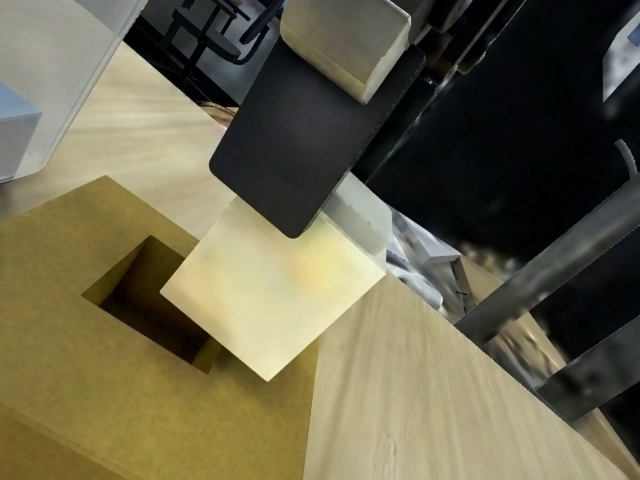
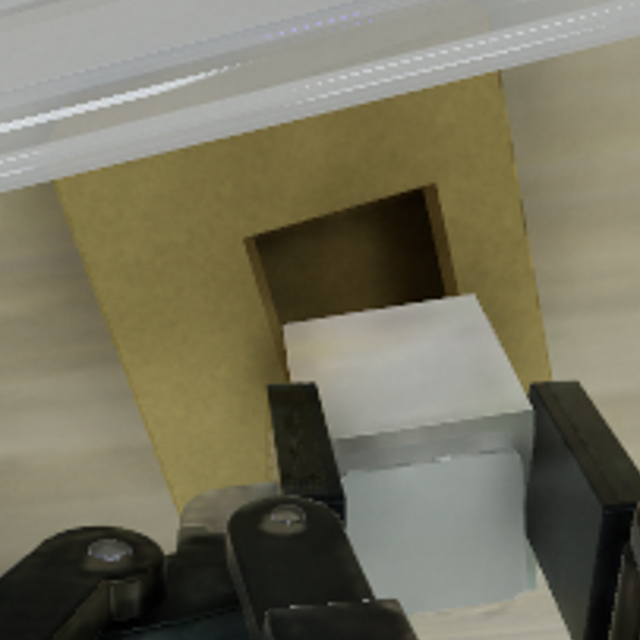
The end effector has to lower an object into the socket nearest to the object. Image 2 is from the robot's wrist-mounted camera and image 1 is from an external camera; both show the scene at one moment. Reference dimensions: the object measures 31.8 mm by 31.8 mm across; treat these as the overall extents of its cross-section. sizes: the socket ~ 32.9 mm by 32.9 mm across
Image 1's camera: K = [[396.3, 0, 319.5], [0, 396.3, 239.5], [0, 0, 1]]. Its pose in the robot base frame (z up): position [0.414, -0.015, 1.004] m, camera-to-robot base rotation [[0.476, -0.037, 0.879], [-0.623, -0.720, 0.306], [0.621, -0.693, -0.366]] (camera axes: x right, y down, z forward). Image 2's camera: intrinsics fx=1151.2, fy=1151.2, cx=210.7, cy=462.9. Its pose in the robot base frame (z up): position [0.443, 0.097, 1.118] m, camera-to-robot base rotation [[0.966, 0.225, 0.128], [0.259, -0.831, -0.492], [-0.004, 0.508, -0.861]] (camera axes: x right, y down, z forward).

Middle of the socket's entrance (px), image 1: [176, 296]
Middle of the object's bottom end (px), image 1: [238, 304]
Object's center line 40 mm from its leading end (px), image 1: [341, 195]
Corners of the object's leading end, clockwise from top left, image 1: [158, 292], [216, 244], [297, 313], [267, 383]
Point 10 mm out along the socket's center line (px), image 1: [195, 271]
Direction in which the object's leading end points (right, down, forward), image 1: [-0.65, 0.68, 0.35]
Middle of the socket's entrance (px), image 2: [360, 299]
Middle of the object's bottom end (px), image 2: [386, 391]
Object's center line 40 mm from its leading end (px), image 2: [427, 527]
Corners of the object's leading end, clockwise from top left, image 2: [282, 323], [474, 292], [483, 455], [306, 481]
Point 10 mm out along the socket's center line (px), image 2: [367, 323]
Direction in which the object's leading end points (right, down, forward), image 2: [-0.02, -0.53, 0.84]
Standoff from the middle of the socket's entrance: 8.8 mm
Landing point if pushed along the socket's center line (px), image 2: [380, 369]
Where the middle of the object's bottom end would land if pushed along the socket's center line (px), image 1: [220, 325]
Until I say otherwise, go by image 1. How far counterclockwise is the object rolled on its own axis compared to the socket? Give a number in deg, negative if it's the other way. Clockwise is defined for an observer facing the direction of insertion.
-7
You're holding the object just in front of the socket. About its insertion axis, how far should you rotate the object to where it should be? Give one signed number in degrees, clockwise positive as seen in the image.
-7°
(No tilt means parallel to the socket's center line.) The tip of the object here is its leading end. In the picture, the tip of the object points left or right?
left
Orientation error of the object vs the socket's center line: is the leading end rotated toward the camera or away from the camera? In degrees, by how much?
Toward, 1°
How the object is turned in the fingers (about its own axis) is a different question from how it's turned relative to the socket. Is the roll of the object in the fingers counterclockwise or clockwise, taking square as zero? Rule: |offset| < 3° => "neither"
Counterclockwise
